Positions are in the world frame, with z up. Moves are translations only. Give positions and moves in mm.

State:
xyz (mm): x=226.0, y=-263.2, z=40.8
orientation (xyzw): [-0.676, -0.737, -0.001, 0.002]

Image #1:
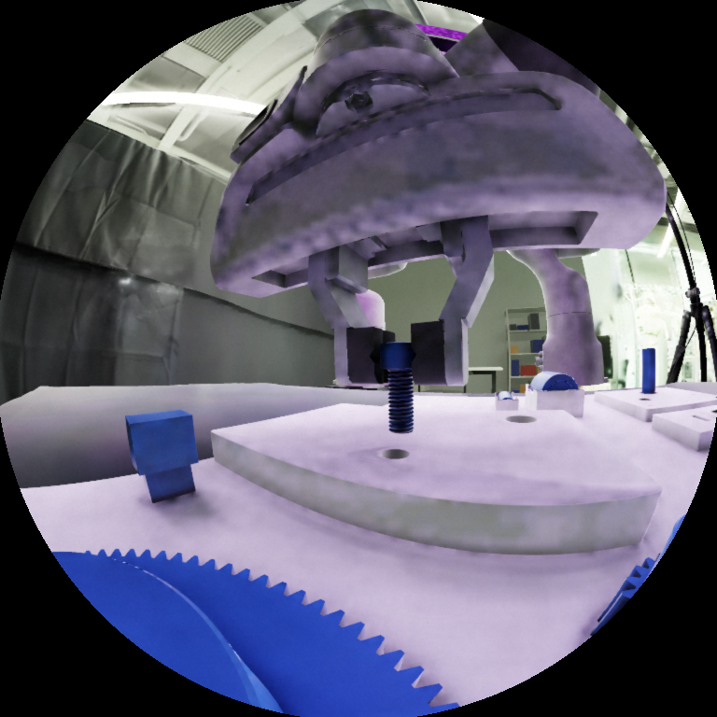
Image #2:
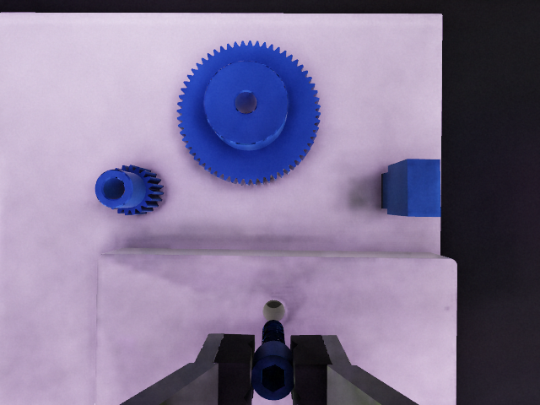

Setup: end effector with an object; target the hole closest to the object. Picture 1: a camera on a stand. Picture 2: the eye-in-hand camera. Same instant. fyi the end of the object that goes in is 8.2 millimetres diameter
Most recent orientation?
[-0.676, -0.737, -0.001, 0.002]
